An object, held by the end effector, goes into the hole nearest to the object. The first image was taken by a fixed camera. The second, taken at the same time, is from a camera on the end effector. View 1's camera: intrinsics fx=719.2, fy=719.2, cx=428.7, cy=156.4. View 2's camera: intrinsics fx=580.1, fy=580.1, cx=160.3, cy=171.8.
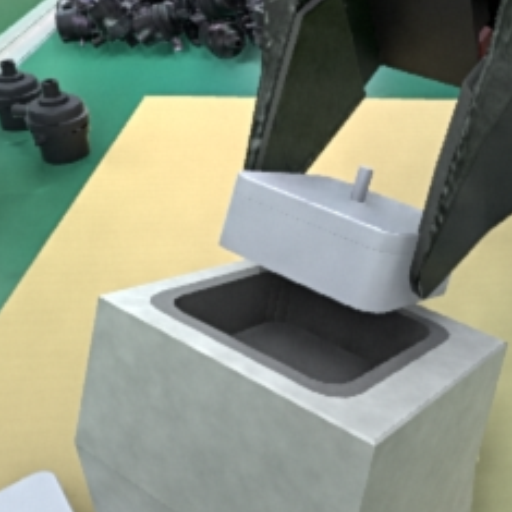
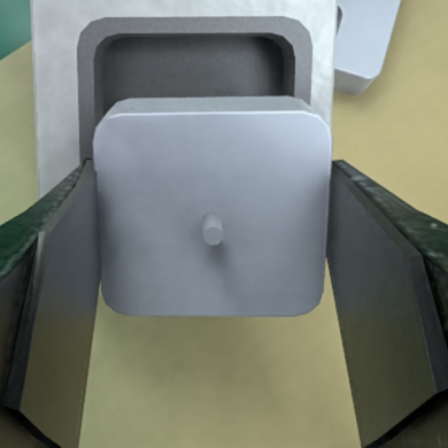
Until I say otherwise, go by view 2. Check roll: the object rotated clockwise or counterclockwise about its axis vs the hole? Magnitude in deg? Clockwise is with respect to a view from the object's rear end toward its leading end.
counterclockwise, 1°
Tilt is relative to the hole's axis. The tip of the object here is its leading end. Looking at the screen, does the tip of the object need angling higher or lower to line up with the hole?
Lower
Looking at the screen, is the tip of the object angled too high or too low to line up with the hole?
Too high
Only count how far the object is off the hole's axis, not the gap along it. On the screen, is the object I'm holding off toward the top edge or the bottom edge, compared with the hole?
bottom
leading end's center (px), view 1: (337, 268)
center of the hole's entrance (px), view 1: (308, 316)
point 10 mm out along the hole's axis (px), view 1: (315, 282)
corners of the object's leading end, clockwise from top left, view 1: (207, 241), (312, 233), (452, 291), (372, 316)
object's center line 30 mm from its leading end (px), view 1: (365, 171)
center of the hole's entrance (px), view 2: (193, 129)
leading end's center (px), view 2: (208, 192)
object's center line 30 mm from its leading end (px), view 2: (213, 234)
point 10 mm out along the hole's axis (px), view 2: (194, 132)
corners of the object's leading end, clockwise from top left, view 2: (103, 98), (315, 95), (306, 279), (112, 279)
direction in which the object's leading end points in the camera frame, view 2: [0.05, -0.28, 0.96]
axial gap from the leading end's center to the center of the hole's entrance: 9.6 mm
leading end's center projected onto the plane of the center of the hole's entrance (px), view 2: (207, 185)
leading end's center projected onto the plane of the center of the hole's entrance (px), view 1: (330, 298)
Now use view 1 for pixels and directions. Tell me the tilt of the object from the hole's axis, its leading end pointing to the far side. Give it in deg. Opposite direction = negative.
-5
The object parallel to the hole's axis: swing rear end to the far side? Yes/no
no
